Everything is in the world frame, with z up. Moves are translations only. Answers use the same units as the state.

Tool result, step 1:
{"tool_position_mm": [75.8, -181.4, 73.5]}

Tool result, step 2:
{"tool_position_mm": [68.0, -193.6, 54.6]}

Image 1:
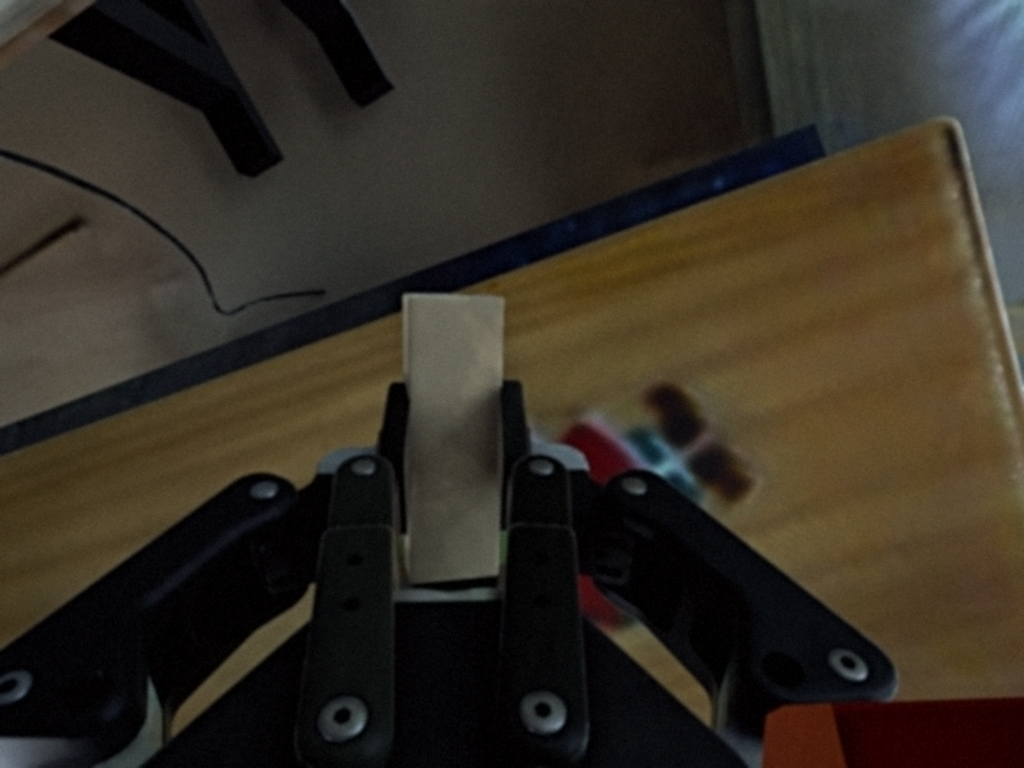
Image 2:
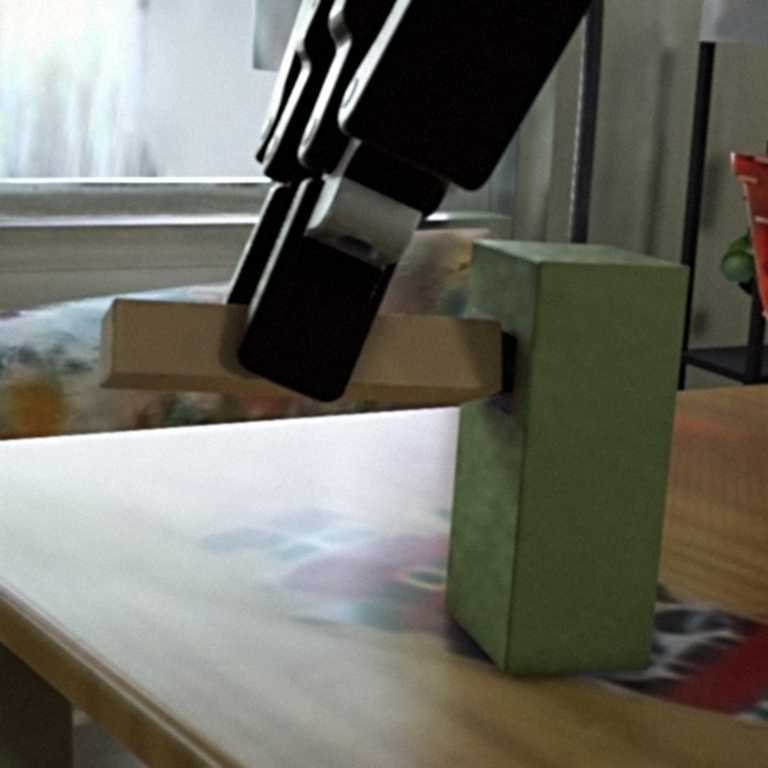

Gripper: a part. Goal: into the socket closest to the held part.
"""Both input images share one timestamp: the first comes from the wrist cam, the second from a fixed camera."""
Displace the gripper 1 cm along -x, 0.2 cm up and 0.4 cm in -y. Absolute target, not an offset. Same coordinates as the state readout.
[58.0, -197.6, 56.6]
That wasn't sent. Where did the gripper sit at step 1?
[75.8, -181.4, 73.5]
